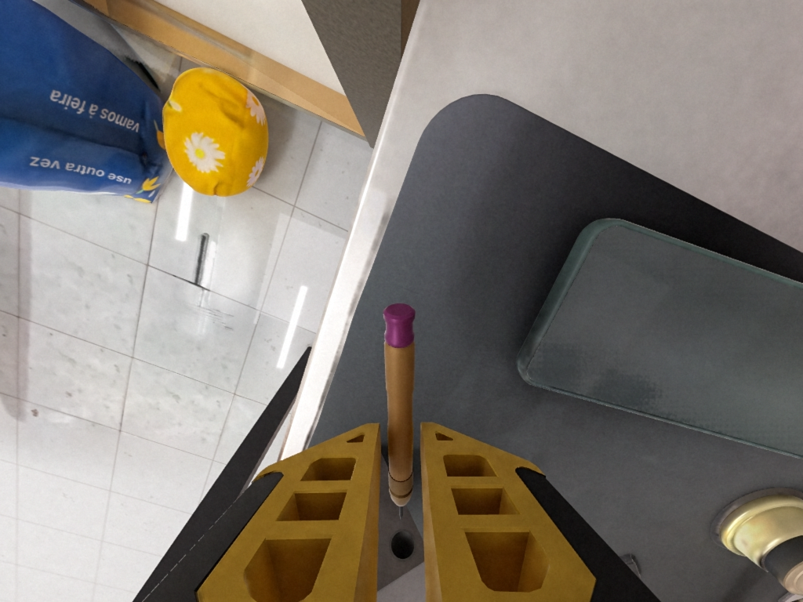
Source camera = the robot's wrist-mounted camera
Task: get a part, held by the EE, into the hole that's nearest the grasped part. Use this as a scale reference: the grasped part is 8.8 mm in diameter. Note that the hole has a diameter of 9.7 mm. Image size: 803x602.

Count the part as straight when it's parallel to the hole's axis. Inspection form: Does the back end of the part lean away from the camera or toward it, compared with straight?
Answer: The back end leans 7.8° toward the camera.

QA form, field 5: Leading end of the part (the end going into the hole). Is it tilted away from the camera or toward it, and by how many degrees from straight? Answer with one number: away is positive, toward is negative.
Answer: 7.8°

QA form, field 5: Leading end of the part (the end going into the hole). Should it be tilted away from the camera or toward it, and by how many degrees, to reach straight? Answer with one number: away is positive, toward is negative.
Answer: -7.8°

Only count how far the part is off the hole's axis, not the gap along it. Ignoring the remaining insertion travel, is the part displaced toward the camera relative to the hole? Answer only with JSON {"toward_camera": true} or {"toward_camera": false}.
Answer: {"toward_camera": false}

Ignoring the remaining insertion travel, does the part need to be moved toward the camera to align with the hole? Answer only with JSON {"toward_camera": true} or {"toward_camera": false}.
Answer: {"toward_camera": true}

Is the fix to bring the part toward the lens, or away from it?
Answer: Toward the lens, 1 mm.
